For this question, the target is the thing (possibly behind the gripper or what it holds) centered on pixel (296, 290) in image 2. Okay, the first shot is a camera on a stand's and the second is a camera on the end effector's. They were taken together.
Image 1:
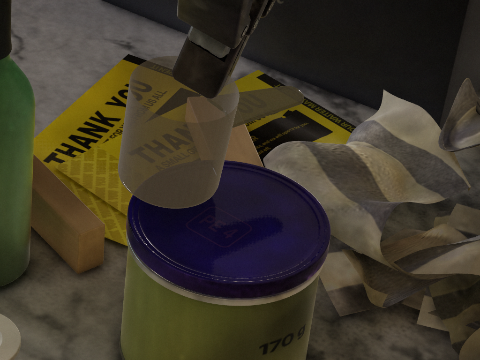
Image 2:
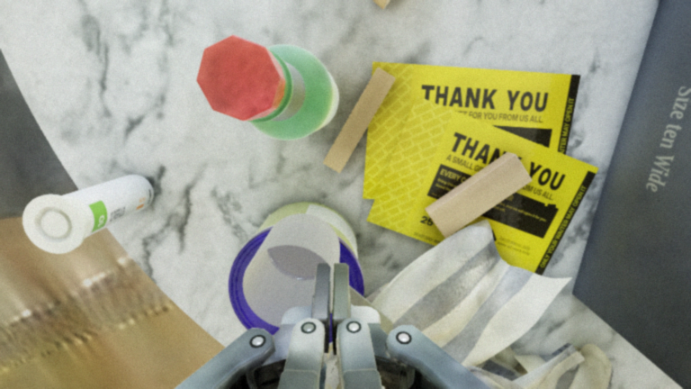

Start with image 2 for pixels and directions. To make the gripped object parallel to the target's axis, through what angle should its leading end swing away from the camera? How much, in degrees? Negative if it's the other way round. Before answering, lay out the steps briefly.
If it were straight, the gripped object would be seen about 21° from end-on
It's seen about 26° from end-on
Its back end leans 26 - 21 = 5° farther from the camera, so its leading end points closer to the camera
Final answer: 5
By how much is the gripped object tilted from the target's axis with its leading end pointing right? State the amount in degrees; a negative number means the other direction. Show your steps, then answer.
Leading end at (303, 246)
30 mm back along its center line: (295, 270)
If it were straight, that would be at (297, 266)
The difference has a component of 0.6 px left
At about 1.92 px/mm, that's 0.6 / 1.92 = 0.3 mm
Its back end leans asin(0.3 / 30) = 1° that way, so its leading end points right
Final answer: 1
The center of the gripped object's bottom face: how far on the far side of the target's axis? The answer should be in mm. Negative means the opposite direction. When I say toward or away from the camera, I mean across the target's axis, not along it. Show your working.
Image 2: leading end at (303, 246), target at (296, 290)
Image 1: leading end at (168, 177), target at (229, 219)
Let g be the gap along the axis, d the offset away from image 2's camera, and s the offset to the right in image 2
s ≈ -3.0 mm
In image 2 it looks -25.6 mm out along the axis: 0.47 g + 0.88 d + 0.01 s = -25.6
In image 1 it looks 14.4 mm out along the axis: 0.8 g - 0.33 d + 0.49 s = 14.4
Solving: g = 6.4 mm, d = -32.5 mm
Final answer: -32.5
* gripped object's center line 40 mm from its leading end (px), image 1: (181, 103)
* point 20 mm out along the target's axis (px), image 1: (234, 181)
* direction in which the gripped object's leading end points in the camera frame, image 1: [-0.17, 0.77, 0.62]
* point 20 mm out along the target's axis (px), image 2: (291, 306)
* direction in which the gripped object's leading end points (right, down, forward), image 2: [0.03, -0.29, 0.96]
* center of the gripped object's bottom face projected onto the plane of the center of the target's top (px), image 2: (304, 242)
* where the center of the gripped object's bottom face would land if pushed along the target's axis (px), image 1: (166, 189)
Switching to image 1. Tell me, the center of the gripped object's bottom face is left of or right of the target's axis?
left
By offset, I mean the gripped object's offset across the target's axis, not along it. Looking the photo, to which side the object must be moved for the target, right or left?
Right
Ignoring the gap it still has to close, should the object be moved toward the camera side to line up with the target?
Yes
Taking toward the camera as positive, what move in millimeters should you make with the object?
16.2 mm
